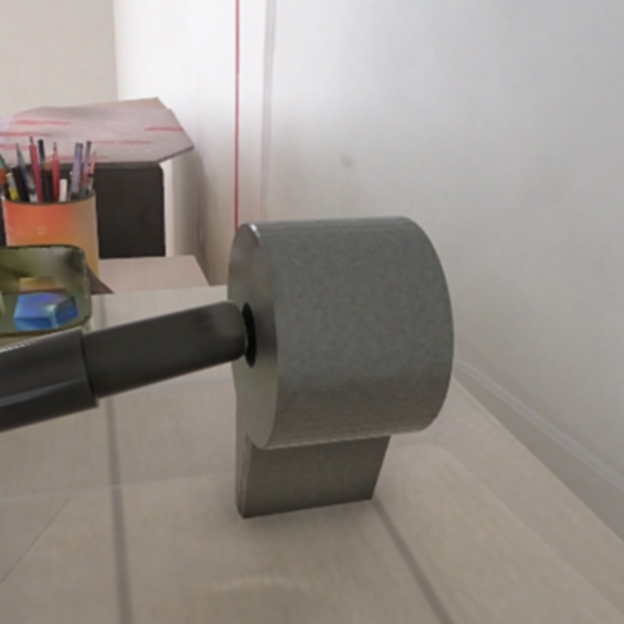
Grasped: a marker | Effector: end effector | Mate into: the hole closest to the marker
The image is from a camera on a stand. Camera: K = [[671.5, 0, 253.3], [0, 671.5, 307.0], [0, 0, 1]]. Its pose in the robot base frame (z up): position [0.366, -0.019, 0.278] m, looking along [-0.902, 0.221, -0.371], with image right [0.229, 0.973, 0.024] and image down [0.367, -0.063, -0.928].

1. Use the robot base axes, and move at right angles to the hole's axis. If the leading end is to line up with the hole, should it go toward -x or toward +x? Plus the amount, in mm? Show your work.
Move toward the bottom of the picture ≈ 1.9 mm, along [0.41, 0.00, -0.91]
Move further from the camera ≈ 3.0 mm, along [-0.91, 0.00, -0.41]
x: 1.9 × 0.41 + 3.0 × -0.91 = -2.0 mm
Answer: -x, 2.0 mm

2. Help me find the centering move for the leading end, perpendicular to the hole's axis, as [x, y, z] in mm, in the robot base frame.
[-2.0, 0.0, -3.0]

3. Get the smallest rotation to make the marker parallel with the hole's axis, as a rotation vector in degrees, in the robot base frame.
[-11, 0, -1]

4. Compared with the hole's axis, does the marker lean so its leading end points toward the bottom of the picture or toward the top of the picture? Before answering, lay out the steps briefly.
Leading end at (243, 326)
30 mm back along its center line: (100, 363)
If it were straight, that would be at (95, 336)
The difference has a component of 27.4 px toward the bottom of the picture
At about 5.02 px/mm, that's 27.4 / 5.02 = 5.5 mm
Its tail end leans asin(5.5 / 30) = 11° that way, so its leading end points toward the top of the picture
Answer: up

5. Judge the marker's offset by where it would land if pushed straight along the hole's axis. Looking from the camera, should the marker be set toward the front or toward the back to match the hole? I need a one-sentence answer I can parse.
It should be set toward the back.

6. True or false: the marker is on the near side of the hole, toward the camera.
True

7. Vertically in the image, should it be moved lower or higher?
Lower

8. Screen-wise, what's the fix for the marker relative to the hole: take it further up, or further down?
Take it further down on the screen.

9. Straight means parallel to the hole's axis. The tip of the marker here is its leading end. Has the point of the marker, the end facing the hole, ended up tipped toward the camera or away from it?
Toward the camera

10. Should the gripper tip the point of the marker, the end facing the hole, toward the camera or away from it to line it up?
Away from it

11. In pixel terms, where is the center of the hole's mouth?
(248, 335)

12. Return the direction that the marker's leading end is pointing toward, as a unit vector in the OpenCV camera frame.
[0.96, -0.25, 0.16]

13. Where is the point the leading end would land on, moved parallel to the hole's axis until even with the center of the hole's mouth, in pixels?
(250, 325)
